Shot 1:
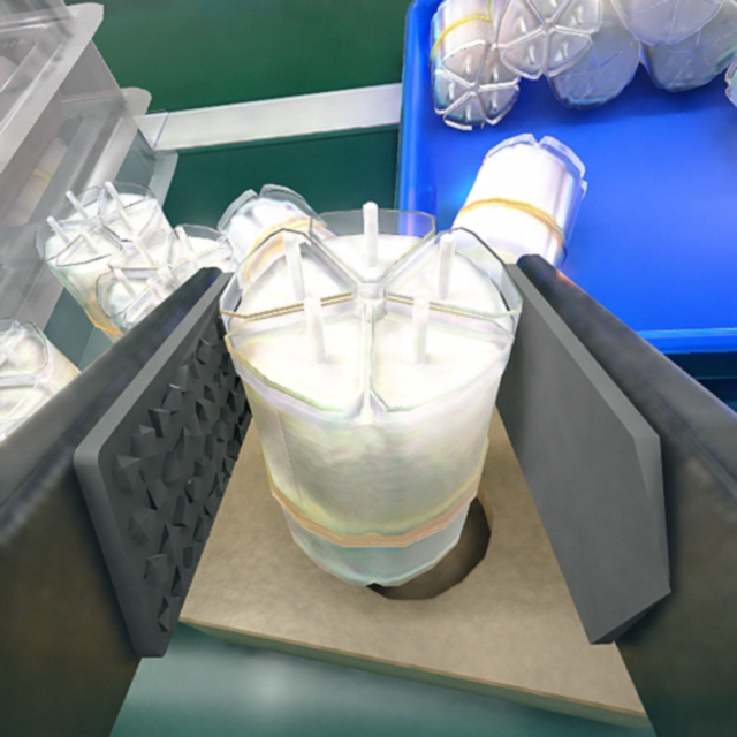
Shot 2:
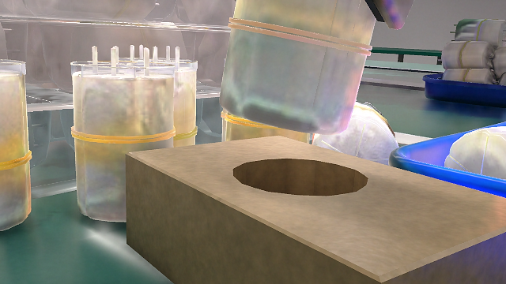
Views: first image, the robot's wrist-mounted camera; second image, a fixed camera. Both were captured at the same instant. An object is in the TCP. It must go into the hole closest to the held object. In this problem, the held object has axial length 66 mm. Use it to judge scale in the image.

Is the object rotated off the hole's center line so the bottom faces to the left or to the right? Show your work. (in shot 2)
Bottom at [281, 118]
30 mm back along its center line: [304, 14]
If it were straight, that would be at [287, 12]
The difference has a component of 17.1 px to the right
At about 3.61 px/mm, that's 17.1 / 3.61 = 4.7 mm
Its back end leans asin(4.7 / 30) = 9° that way, so its bottom points to the left
So: Left

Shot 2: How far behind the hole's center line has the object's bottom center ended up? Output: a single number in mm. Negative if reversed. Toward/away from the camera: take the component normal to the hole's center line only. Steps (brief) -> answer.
Shot 2: bottom at [281, 118], hole at [299, 174]
Shot 1: bottom at [376, 499], hole at [408, 513]
Let g be the gap along the axis, d the offset away from shot 2's camera, and s the offset to the right in shot 2
s ≈ -6.0 mm
In shot 2 it looks 15.9 mm out along the axis: 0.96 g + 0.27 d + 0.01 s = 15.9
In shot 1 it looks 4.3 mm out along the axis: 0.35 g + 0.85 d + 0.41 s = 4.3
Solving: g = 16.3 mm, d = 1.3 mm
So: 1.3

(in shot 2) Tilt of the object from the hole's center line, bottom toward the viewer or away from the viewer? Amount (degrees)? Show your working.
If it were straight, the object would be seen about 81° from end-on
It's seen about 82° from end-on
Its back end leans 82 - 81 = 1° away from the viewer, so its bottom points toward the viewer
So: 1° toward

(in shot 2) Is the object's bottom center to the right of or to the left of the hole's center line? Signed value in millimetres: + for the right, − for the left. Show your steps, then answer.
Bottom at [281, 118], hole at [299, 174]
Gap along the axis ≈ 16.1 mm
Pushed straight in, it lands at [278, 172]
Its miss has a component of 20.6 px to the left
Scale that way ≈ 3.41 px/mm
Offset = 20.6 / 3.41 = 6.0 mm
So: -6.0
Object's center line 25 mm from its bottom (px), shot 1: [374, 434]
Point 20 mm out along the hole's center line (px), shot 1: [400, 480]
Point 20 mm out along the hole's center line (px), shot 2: [303, 107]
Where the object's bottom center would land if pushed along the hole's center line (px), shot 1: [385, 524]

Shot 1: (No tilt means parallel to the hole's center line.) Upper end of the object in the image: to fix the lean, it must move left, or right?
left

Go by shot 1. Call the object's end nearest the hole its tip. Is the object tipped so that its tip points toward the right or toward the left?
Its tip points toward the left.

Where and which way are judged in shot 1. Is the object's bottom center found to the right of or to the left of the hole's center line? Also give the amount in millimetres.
6.1 mm left
